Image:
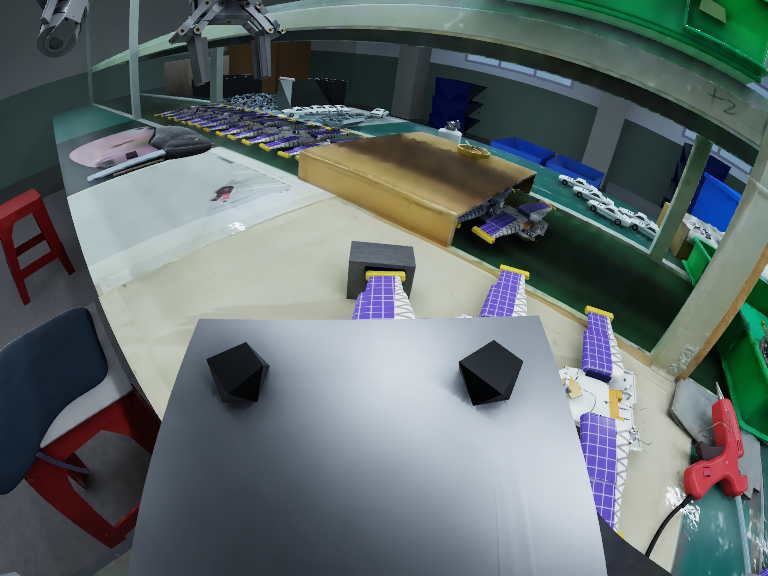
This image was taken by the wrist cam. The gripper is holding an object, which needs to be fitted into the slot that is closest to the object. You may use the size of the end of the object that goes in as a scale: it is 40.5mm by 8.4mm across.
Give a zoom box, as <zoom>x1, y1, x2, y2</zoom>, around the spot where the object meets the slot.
<zoom>310, 220, 450, 360</zoom>
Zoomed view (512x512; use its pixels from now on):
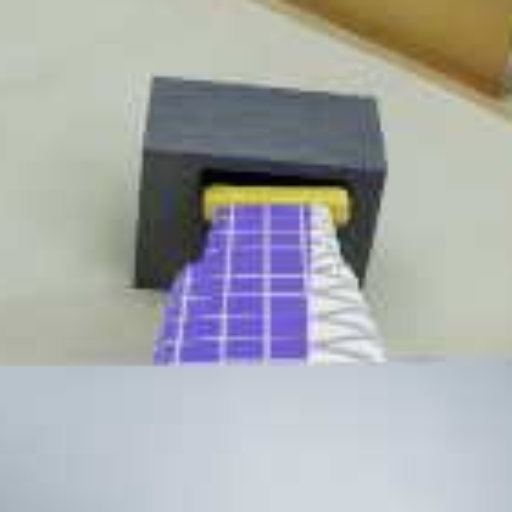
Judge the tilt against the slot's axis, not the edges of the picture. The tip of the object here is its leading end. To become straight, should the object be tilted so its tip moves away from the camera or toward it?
It should be tilted so its tip moves toward the camera.
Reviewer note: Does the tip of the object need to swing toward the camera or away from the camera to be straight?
The tip needs to swing 13° toward the camera.
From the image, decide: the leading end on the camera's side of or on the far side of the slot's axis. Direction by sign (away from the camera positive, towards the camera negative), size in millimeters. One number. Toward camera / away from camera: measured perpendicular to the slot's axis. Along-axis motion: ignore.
1
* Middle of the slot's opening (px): (274, 190)
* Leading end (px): (276, 198)
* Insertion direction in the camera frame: [-0.01, -0.61, 0.79]
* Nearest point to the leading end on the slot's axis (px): (274, 196)
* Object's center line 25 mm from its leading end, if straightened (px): (277, 252)
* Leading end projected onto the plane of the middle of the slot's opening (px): (275, 192)
